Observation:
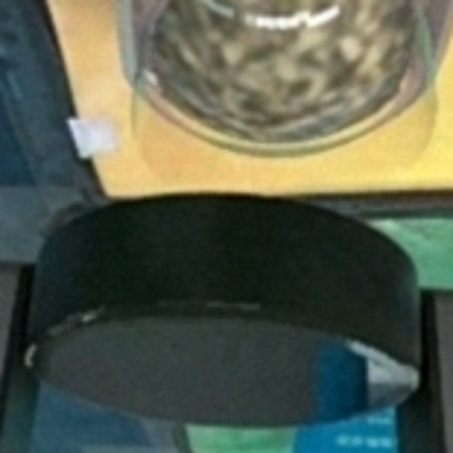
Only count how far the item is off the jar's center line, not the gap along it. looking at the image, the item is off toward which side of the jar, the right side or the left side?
the left side
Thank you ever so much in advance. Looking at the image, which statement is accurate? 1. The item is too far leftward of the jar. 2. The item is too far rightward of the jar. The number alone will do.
1
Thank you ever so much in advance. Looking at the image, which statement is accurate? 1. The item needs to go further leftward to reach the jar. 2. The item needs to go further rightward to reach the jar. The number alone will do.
2
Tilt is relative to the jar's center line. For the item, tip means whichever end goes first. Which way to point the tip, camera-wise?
Away from the camera.
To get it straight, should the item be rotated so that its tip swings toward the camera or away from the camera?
Away from the camera
